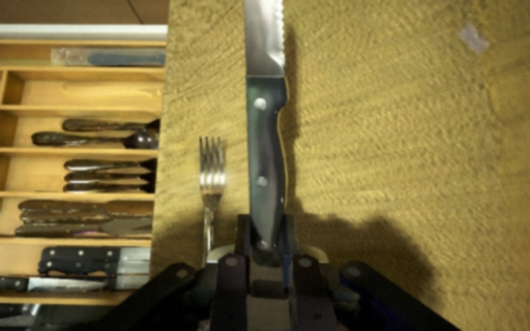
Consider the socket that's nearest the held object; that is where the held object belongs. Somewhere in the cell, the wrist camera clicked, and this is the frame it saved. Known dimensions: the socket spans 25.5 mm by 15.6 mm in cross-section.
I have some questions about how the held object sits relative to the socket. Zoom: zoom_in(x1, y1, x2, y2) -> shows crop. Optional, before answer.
zoom_in(130, 101, 360, 331)
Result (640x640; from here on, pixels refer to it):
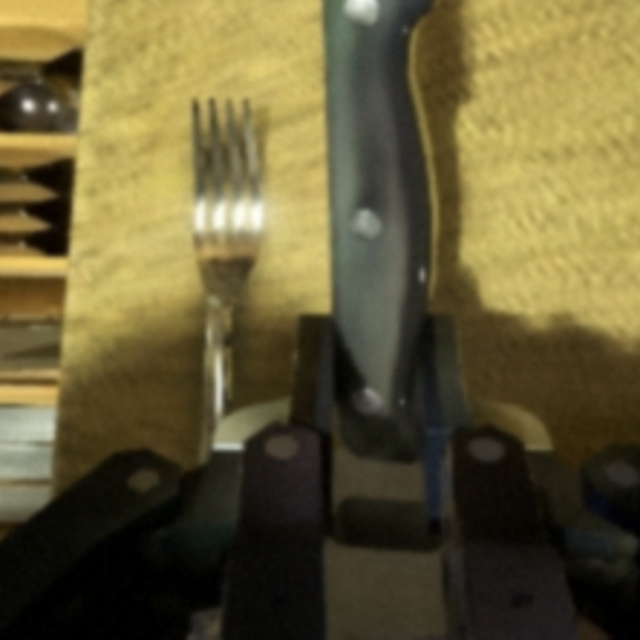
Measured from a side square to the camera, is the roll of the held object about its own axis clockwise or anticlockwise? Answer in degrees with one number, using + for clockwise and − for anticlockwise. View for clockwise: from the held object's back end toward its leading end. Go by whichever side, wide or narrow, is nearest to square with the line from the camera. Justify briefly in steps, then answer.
Across its leading end, its midline runs from (356, 446) to (423, 453)
Square to the camera, that would run from (355, 450) to (423, 449)
So it's rolled about 9° clockwise
Final answer: 9
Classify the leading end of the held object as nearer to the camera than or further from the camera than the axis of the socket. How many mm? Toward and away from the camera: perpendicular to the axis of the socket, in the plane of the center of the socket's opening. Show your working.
Leading end at (389, 450), socket at (388, 523)
Gap along the axis ≈ 27.0 mm
Pushed straight in, it lands at (392, 547)
Its miss has a component of 23.3 px nearer to the camera
Scale that way ≈ 3.39 px/mm
Offset = 23.3 / 3.39 = 6.9 mm
Final answer: nearer, 6.9 mm
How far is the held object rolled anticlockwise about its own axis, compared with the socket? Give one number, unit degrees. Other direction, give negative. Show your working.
Across its leading end, its midline runs from (356, 446) to (423, 453)
Matched to the socket, that would run from (356, 447) to (423, 452)
So it's rolled about 2° clockwise
Final answer: -2
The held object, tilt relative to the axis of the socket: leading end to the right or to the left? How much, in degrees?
left, 1°
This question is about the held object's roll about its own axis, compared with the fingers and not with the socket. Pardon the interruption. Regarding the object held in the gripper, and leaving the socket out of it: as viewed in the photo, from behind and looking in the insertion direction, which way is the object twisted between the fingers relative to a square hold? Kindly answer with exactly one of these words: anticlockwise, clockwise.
clockwise
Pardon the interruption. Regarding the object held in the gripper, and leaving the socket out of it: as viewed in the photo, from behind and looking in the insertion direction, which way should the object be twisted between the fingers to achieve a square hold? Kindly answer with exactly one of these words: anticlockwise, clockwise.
anticlockwise
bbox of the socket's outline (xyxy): [328, 495, 445, 555]
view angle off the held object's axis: 49°
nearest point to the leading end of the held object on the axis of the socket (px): (385, 428)
